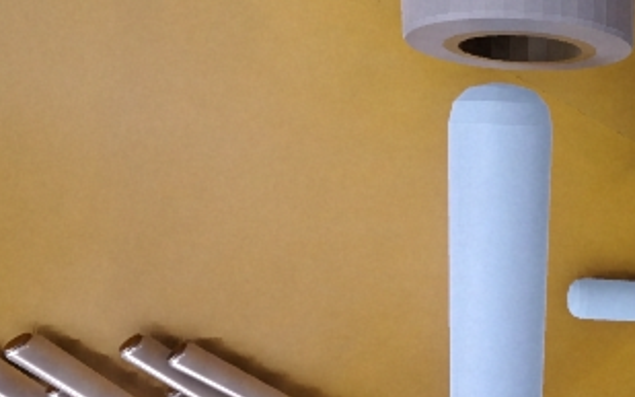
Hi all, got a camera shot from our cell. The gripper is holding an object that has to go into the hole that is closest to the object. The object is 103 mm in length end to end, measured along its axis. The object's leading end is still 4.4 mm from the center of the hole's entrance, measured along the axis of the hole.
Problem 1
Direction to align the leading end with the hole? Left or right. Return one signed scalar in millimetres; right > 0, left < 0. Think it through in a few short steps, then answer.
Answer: Leading end at (502, 84), hole at (520, 50)
Gap along the axis ≈ 4.4 mm
Pushed straight in, it lands at (502, 48)
Its miss has a component of 18.5 px left
Scale that way ≈ 7.82 px/mm
Offset = 18.5 / 7.82 = 2.4 mm
So: 2.4

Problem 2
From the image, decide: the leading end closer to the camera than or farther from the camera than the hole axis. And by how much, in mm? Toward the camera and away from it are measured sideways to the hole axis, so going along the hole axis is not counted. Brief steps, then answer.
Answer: Leading end at (502, 84), hole at (520, 50)
Gap along the axis ≈ 4.4 mm
Pushed straight in, it lands at (502, 48)
Its miss has a component of 1.1 px closer to the camera
Scale that way ≈ 1.73 px/mm
Offset = 1.1 / 1.73 = 0.6 mm
So: Closer, 0.6 mm
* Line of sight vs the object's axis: 84°
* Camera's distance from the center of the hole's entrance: 6.5 cm
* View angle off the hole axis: 78°
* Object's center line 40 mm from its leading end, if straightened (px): (499, 374)
